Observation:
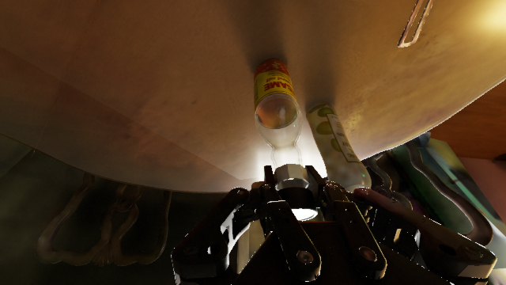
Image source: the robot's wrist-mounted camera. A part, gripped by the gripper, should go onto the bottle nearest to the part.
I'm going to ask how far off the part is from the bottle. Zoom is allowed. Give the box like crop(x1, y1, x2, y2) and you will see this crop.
crop(250, 150, 350, 250)
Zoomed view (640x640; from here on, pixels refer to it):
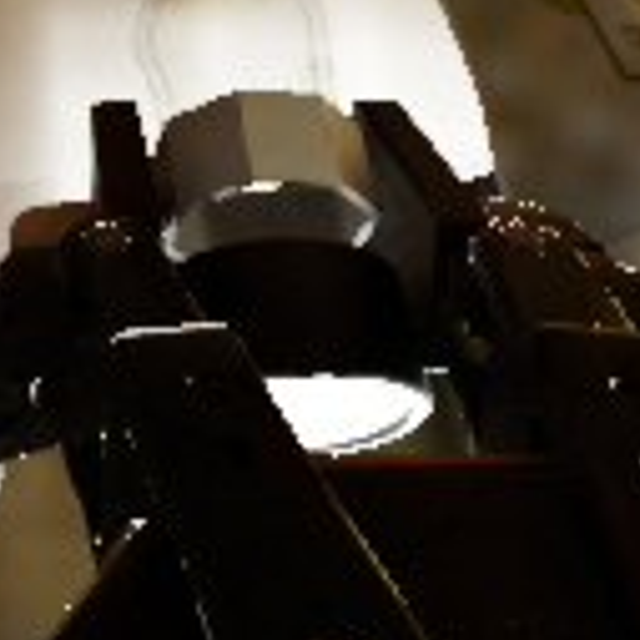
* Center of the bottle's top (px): [269, 232]
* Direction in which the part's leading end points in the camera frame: [-0.02, -0.76, 0.65]
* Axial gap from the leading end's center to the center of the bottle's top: 6.7 mm
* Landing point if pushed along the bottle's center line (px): [257, 246]
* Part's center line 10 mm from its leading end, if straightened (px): [278, 365]
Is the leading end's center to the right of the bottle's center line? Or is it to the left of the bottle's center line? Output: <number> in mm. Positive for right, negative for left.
-1.9
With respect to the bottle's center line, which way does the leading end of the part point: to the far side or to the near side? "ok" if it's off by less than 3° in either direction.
ok
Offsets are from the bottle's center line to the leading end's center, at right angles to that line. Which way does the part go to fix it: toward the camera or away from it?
Toward the camera, 3.7 mm.
